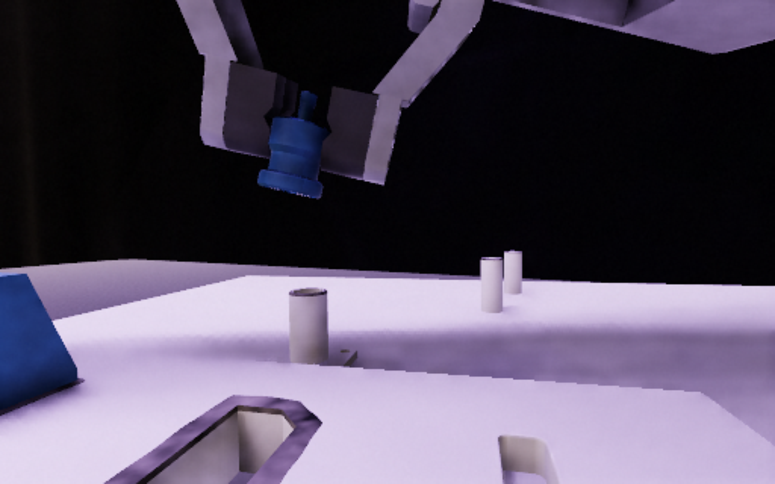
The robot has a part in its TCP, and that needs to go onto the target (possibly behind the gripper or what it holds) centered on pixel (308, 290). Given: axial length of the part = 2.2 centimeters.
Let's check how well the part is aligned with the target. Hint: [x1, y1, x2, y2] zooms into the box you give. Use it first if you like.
[130, 20, 460, 350]
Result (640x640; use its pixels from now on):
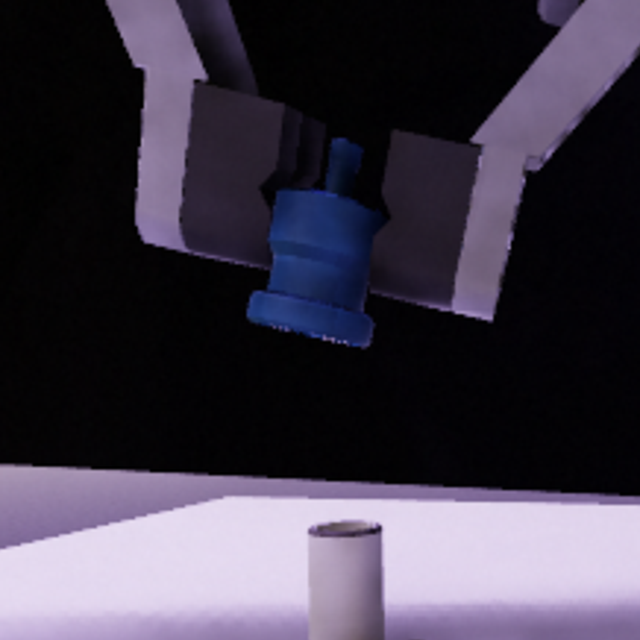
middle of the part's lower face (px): (308, 334)
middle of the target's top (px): (345, 525)
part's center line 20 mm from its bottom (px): (344, 159)
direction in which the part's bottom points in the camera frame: [-0.22, 0.98, 0.05]

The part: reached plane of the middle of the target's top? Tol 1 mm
no
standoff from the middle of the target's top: 21.5 mm
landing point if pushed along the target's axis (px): (312, 523)
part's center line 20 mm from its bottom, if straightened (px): (305, 155)

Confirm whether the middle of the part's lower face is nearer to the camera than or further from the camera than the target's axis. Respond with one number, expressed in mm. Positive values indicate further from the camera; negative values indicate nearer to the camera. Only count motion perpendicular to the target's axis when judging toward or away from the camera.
2.6

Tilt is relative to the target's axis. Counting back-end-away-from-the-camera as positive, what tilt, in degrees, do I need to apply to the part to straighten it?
3.4 degrees

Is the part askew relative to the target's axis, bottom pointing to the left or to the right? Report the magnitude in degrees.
left, 12.5 deg

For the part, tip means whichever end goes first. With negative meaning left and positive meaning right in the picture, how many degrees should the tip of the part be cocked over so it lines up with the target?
12.5°
